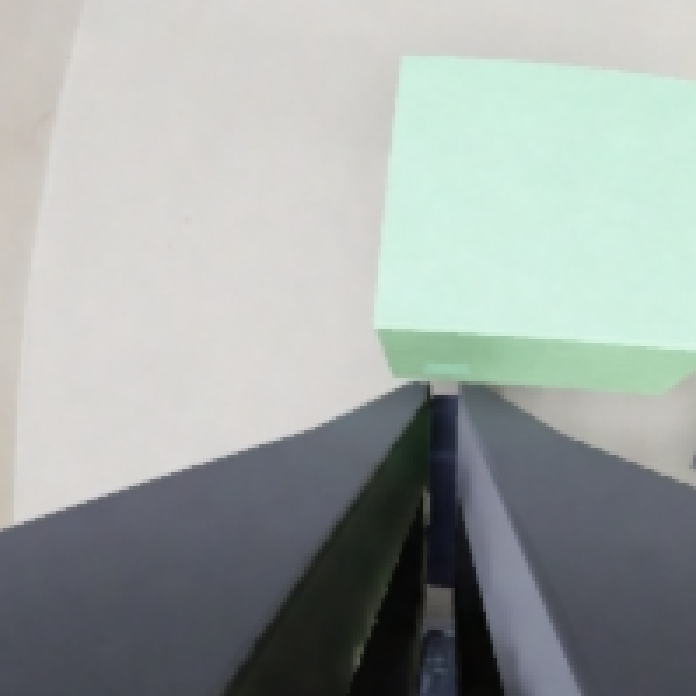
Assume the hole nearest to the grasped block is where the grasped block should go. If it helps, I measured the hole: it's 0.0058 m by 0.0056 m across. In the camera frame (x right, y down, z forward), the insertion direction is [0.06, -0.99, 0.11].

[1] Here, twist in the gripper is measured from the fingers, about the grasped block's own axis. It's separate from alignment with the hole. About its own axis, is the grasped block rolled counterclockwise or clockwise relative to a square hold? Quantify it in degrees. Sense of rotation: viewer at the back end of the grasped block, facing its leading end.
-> Hard to tell from this view: probably between 8° clockwise and 32° counterclockwise. A closer look or another angle would help.
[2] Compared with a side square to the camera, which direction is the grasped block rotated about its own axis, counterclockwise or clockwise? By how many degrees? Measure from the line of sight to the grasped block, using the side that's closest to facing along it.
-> Unclear from this view: probably between 15° clockwise and 25° counterclockwise. A closer look or another angle would help.
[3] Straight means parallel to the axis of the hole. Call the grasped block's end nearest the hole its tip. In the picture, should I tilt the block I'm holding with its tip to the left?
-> No
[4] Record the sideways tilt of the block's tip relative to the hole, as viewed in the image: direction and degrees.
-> Left, 6°
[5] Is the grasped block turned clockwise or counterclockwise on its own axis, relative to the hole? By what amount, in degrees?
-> Can't tell exactly from this view: somewhere between 7° clockwise and 33° counterclockwise. I'd look again from closer, or from another side.
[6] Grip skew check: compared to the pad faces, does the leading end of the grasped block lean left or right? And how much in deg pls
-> Left, 4°
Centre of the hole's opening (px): (446, 369)
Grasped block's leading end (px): (444, 399)
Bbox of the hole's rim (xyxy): [422, 362, 471, 375]
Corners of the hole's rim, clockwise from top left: (422, 362), (471, 365), (470, 375), (424, 373)
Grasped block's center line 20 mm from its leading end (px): (451, 560)
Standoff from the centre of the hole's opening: 3 mm
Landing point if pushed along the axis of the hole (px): (446, 374)
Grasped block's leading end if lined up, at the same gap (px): (445, 394)
